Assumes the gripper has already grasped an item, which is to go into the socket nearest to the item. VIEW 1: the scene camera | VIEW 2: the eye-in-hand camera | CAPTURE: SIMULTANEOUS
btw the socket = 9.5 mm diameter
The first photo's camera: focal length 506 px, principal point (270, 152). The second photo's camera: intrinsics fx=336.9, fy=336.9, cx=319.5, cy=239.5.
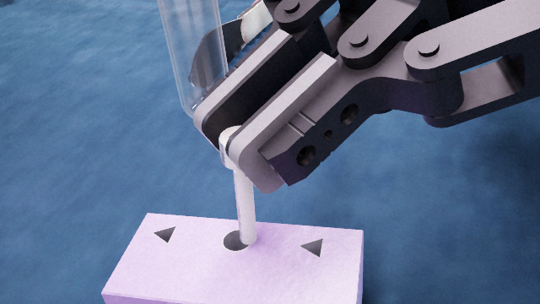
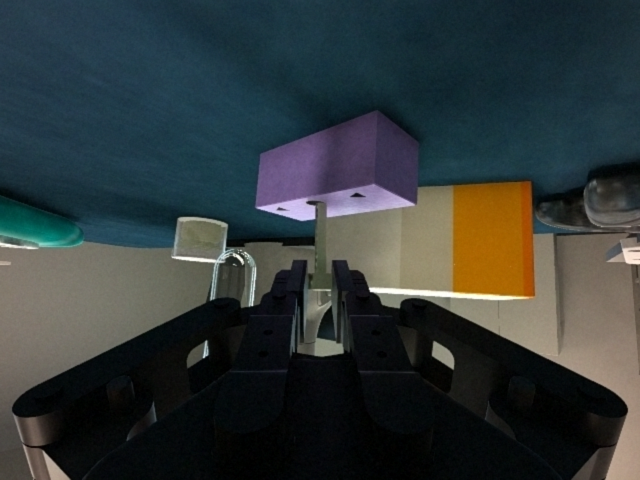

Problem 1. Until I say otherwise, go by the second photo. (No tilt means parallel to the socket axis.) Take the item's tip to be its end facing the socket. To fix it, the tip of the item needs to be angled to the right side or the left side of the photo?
It needs to be angled to the right side.

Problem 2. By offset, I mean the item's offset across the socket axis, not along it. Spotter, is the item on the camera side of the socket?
Yes

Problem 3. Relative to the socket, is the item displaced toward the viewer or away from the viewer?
Toward the viewer

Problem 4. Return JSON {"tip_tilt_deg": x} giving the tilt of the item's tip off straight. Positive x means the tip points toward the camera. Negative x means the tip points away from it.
{"tip_tilt_deg": -2}

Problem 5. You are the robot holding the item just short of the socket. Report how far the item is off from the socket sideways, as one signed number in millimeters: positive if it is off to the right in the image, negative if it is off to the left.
+2.8 mm

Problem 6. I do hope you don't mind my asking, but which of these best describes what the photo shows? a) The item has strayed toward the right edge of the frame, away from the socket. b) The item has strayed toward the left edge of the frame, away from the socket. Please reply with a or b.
a

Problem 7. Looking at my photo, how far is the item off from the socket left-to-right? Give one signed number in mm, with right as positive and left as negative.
+2.8 mm
